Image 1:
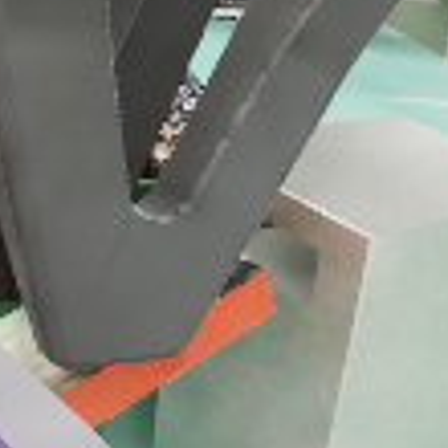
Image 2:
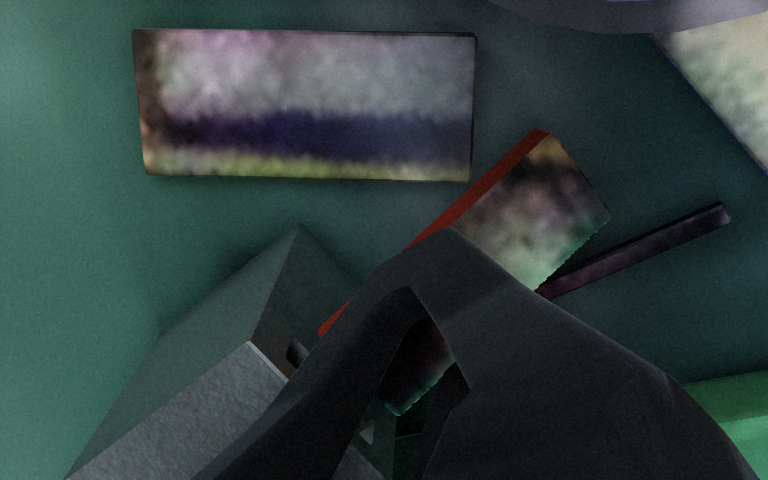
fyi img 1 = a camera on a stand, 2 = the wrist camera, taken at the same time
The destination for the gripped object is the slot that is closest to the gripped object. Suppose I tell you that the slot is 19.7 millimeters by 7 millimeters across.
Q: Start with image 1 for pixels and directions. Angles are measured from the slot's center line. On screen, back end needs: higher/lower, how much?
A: Higher, 16°
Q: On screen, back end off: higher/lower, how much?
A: Lower, 16°
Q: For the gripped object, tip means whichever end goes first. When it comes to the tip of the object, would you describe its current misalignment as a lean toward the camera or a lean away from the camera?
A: Toward
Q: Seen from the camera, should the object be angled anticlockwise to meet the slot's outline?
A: No
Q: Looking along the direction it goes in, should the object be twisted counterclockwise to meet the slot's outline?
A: No.
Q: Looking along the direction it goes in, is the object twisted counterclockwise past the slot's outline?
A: Yes.
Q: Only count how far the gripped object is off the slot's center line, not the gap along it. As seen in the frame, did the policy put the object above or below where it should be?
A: Below
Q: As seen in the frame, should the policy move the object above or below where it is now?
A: Above
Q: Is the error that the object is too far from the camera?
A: Yes
